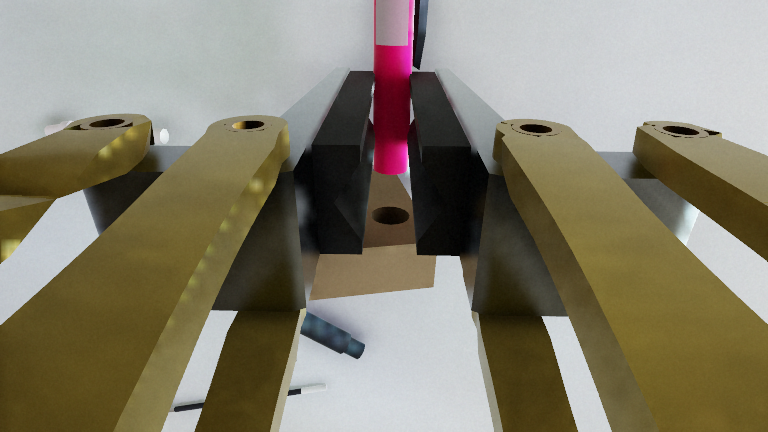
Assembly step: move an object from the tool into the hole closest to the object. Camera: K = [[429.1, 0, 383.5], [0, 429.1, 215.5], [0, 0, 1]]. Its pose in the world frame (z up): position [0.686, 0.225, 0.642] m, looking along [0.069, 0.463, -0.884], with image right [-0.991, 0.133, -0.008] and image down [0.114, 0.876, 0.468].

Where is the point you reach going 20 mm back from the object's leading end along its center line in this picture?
[391, 105]
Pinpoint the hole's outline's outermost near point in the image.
[389, 224]
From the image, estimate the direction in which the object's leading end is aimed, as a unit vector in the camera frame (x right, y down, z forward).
[-0.01, 0.89, 0.46]
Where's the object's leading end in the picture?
[390, 168]
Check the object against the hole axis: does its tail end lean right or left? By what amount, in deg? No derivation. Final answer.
Left, 1°
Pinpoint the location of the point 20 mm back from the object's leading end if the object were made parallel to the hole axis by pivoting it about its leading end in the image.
[392, 105]
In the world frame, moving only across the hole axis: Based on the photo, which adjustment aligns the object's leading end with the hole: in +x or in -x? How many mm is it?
-x, 0.3 mm
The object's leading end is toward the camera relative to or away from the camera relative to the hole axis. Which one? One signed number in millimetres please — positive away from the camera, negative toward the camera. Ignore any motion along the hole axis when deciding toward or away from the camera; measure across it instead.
+4.3
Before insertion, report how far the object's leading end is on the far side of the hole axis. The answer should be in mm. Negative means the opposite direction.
+4.3
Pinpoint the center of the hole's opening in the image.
[390, 215]
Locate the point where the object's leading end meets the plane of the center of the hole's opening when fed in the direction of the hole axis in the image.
[389, 209]
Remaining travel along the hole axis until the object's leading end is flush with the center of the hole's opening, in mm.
14.5 mm
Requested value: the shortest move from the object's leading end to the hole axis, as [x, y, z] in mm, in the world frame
[-0.3, 0.0, 4.3]
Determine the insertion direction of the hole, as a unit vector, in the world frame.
[0.16, 0.99, 0.00]
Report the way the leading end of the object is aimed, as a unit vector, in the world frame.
[0.14, 0.99, 0.01]
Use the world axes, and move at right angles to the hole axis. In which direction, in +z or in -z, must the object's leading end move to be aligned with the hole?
+z
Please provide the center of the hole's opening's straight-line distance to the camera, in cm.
13.9 cm
